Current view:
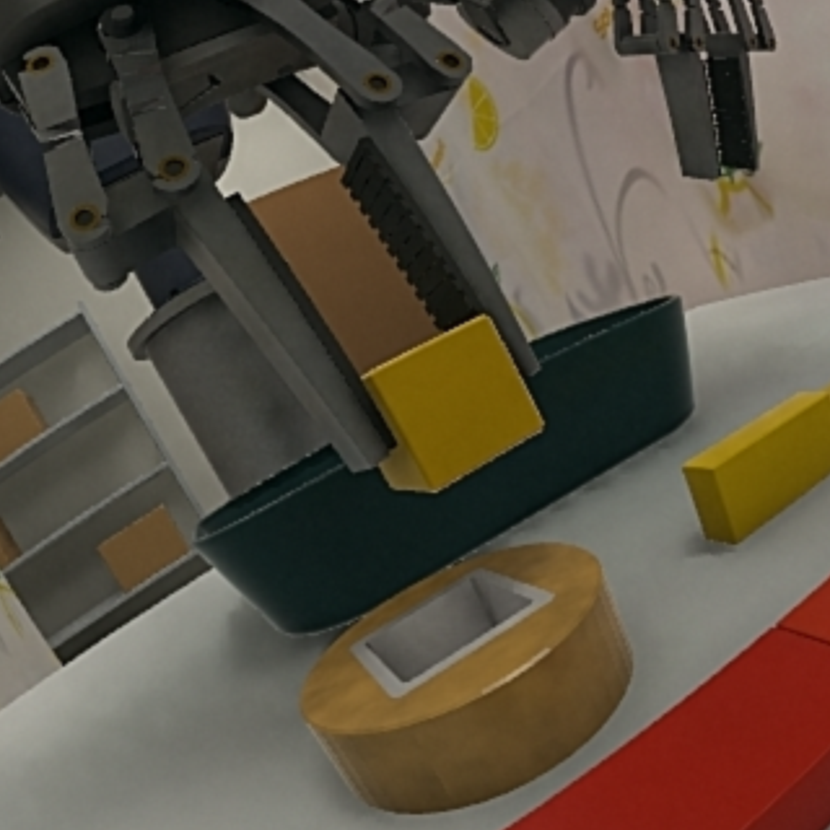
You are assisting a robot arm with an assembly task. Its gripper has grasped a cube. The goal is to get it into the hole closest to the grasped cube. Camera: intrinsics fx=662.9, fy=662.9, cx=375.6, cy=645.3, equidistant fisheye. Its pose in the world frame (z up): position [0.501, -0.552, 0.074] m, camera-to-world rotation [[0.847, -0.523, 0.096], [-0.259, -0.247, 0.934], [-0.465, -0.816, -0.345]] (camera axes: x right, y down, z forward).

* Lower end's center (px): [465, 460]
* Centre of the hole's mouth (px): [443, 624]
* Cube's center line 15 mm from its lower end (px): [433, 400]
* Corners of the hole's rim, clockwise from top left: [363, 643], [472, 576], [536, 601], [404, 684]
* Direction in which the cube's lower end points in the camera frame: [0.48, 0.81, 0.34]
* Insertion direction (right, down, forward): [0.46, 0.82, 0.34]
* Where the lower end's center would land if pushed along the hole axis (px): [517, 570]
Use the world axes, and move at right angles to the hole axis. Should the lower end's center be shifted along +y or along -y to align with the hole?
-y
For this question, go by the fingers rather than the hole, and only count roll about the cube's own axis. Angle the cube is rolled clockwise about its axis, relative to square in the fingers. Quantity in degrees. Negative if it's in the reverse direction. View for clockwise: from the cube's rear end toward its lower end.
0
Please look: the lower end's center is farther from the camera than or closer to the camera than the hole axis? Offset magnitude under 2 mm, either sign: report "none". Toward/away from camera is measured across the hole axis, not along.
Farther
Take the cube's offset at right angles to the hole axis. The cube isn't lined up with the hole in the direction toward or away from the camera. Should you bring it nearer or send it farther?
Nearer
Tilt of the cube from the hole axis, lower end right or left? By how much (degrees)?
1° right
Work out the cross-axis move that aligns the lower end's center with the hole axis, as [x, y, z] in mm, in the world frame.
[-22.5, -3.7, 0.0]
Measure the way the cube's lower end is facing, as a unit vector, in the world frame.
[0.02, -0.01, -1.00]
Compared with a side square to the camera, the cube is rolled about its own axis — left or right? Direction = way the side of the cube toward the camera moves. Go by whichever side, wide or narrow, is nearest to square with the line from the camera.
Right
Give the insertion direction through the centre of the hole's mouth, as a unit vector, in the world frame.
[0.00, 0.00, -1.00]
